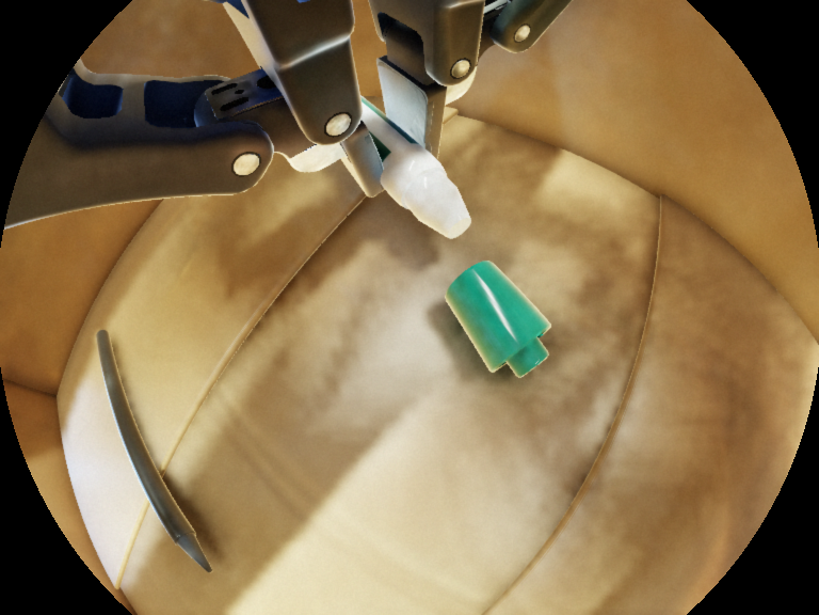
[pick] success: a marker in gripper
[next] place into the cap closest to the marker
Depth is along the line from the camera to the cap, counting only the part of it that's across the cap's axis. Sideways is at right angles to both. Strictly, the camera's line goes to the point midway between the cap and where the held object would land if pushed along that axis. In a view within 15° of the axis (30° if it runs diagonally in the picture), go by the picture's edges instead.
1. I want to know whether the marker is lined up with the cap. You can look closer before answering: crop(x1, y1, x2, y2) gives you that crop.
crop(340, 110, 540, 310)
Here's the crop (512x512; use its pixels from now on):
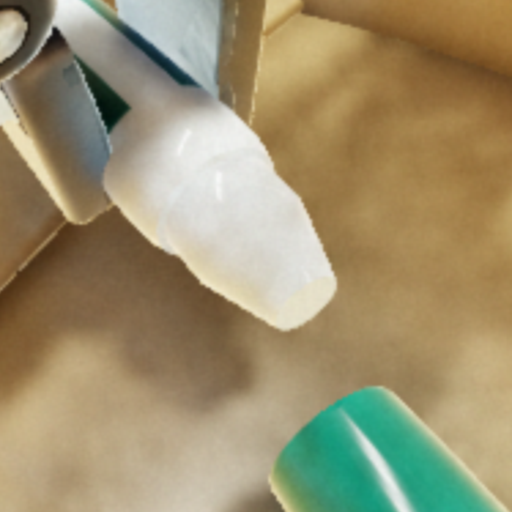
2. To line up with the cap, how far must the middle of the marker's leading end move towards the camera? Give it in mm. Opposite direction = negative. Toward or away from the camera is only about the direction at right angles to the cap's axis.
-4.5
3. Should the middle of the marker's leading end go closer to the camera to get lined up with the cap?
no
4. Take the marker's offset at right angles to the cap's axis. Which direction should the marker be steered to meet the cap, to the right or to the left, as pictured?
It should be steered to the left.
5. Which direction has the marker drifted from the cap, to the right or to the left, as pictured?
It has drifted to the right.
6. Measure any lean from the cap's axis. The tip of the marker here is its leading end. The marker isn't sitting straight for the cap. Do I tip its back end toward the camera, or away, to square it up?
Away
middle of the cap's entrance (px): [330, 439]
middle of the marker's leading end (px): [306, 303]
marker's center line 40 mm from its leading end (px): [114, 98]
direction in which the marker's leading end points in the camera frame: [0.54, 0.79, -0.28]
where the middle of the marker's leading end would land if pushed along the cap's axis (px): [376, 380]
